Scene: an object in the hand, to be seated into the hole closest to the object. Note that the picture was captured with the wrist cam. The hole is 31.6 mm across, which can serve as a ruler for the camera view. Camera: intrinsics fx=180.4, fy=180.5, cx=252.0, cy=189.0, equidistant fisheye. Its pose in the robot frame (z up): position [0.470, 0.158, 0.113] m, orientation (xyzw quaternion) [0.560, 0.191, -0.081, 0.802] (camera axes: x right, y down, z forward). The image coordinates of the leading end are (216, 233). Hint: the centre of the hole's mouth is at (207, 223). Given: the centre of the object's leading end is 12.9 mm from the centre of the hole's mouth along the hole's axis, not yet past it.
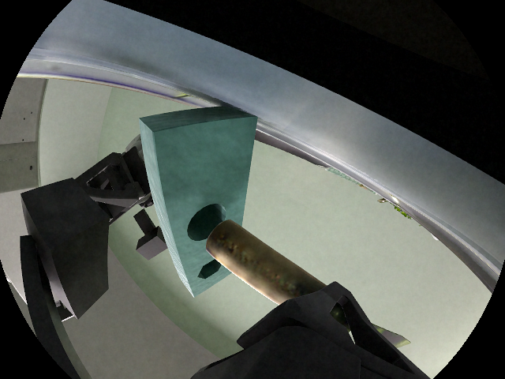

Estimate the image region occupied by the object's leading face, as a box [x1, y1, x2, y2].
[204, 218, 228, 248]

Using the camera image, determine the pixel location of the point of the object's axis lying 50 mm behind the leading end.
(283, 282)

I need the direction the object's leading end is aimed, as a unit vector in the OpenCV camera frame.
[-0.80, -0.52, 0.29]

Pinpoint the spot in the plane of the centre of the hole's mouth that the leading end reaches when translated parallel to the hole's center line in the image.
(205, 221)

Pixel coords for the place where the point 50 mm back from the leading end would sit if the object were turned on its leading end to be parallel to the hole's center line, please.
(276, 291)

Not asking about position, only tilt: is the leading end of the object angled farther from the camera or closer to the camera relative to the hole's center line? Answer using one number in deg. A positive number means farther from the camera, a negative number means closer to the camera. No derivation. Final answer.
-13

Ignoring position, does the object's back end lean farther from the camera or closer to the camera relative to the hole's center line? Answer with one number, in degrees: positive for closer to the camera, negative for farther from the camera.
-13

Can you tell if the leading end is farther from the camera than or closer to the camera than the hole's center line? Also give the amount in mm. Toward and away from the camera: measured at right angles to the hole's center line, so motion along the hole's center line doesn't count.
Closer, 3.1 mm

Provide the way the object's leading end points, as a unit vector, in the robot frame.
[-0.85, -0.53, -0.05]

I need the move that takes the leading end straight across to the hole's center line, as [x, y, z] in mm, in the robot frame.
[1.7, -1.6, 2.1]

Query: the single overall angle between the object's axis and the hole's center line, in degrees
15°
